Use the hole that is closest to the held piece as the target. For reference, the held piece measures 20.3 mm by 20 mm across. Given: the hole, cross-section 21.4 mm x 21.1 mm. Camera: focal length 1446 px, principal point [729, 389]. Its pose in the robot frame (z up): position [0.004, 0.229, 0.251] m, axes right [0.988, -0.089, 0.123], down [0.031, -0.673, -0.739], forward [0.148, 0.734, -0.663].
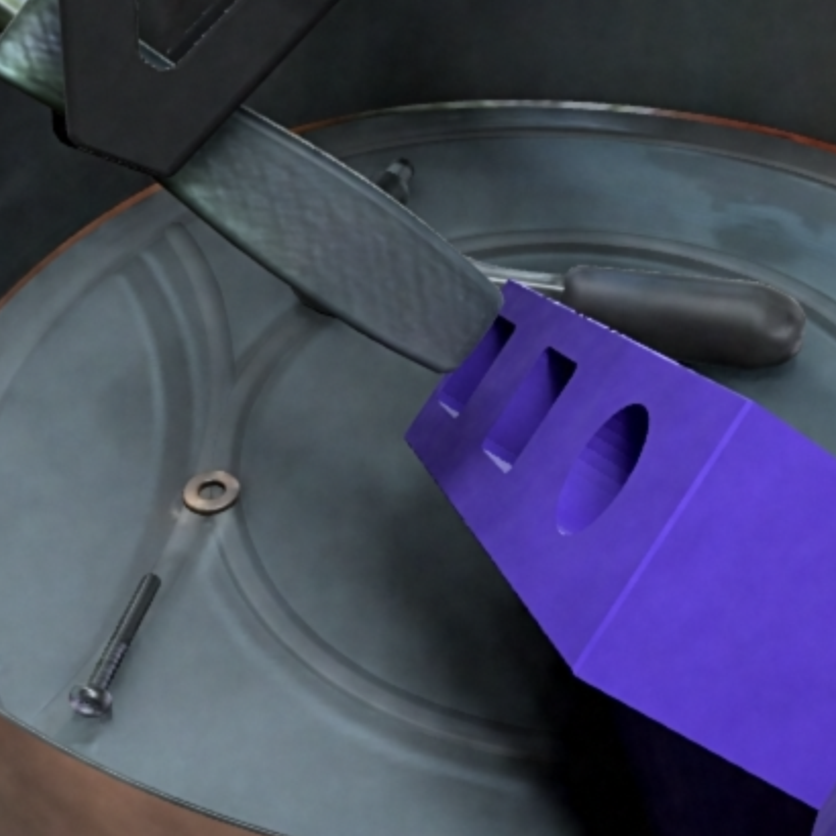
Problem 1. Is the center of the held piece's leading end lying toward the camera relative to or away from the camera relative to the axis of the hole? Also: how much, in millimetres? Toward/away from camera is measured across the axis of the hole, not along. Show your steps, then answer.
Leading end at [477, 333], hole at [527, 407]
Gap along the axis ≈ 13.1 mm
Pushed straight in, it lands at [540, 375]
Its miss has a component of 6.9 px away from the camera
Scale that way ≈ 1.75 px/mm
Offset = 6.9 / 1.75 = 3.9 mm
Answer: 3.9 mm away

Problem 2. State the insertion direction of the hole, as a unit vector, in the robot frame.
[0.82, -0.12, -0.55]

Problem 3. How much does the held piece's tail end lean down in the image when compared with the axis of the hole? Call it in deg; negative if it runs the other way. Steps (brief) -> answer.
Leading end at [477, 333]
50 mm back along its center line: [212, 151]
If it were straight, that would be at [206, 159]
The difference has a component of 9.0 px up in the image
At about 6.55 px/mm, that's 9.0 / 6.55 = 1.4 mm
Its tail end leans asin(1.4 / 50) = 2° that way, so its leading end points down in the image
Answer: -2

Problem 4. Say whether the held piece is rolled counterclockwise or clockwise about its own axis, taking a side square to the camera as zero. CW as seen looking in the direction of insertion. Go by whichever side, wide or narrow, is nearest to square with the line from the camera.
clockwise

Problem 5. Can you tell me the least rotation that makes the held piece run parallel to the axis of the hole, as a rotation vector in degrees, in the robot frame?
[0, -1, 1]

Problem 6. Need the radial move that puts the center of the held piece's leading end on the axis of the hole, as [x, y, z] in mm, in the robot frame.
[-2.0, -6.5, -1.5]

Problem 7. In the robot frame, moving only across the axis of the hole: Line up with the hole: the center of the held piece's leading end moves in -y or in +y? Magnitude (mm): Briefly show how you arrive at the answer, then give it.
Move down in the image ≈ 5.7 mm, along [-0.52, -0.57, -0.64]
Move away from the camera ≈ -3.9 mm, along [-0.24, 0.81, -0.53]
y: 5.7 × -0.57 + -3.9 × 0.81 = -6.4 mm
Answer: 6.4 mm -y
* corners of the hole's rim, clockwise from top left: [547, 344], [579, 365], [506, 475], [480, 446]
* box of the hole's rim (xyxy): [480, 344, 579, 475]
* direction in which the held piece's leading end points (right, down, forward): [0.74, 0.54, 0.40]
